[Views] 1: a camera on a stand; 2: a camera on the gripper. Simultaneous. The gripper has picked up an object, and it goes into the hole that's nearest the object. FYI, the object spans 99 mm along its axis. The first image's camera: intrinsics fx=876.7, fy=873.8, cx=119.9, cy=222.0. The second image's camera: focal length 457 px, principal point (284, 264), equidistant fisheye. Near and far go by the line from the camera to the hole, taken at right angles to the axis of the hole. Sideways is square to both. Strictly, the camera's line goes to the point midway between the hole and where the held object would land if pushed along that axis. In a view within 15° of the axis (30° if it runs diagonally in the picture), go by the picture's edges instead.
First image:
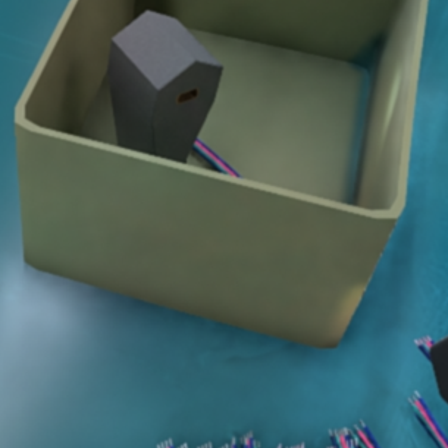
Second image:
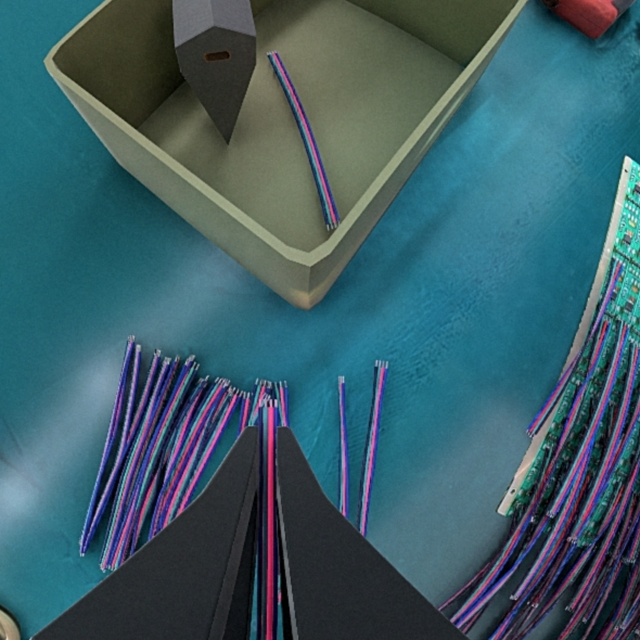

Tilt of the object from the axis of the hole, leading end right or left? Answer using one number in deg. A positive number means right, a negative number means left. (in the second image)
11
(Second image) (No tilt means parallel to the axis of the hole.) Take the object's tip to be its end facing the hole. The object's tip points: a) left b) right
b
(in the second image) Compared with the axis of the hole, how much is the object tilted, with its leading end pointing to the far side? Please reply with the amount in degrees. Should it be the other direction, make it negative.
11
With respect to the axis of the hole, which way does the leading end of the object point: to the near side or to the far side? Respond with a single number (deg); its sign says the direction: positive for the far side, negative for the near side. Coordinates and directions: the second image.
11
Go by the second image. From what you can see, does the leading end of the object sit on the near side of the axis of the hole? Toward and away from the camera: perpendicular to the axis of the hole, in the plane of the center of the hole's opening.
Yes
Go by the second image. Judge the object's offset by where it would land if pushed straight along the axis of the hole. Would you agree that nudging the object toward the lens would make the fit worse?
Yes
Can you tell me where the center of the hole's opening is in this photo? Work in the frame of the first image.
(187, 96)
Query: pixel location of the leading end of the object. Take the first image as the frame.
(420, 338)
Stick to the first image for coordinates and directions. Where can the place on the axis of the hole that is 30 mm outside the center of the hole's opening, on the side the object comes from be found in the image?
(241, 154)
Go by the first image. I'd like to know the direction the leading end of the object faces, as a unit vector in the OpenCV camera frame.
[-0.37, -0.62, 0.70]
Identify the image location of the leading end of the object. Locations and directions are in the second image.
(268, 399)
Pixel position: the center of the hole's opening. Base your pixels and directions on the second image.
(217, 56)
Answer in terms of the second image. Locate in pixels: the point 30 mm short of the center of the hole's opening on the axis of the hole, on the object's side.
(227, 129)
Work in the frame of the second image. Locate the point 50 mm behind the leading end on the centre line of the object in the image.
(262, 592)
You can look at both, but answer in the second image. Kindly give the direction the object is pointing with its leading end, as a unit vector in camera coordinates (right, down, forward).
[0.02, -0.90, 0.43]
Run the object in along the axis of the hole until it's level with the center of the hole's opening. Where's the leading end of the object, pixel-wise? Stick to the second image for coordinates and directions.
(216, 50)
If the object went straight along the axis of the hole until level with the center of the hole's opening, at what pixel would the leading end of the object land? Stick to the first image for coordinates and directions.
(189, 89)
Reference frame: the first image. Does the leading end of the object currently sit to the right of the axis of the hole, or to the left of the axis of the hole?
Right
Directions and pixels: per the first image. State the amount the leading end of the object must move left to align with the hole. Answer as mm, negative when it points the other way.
1.7
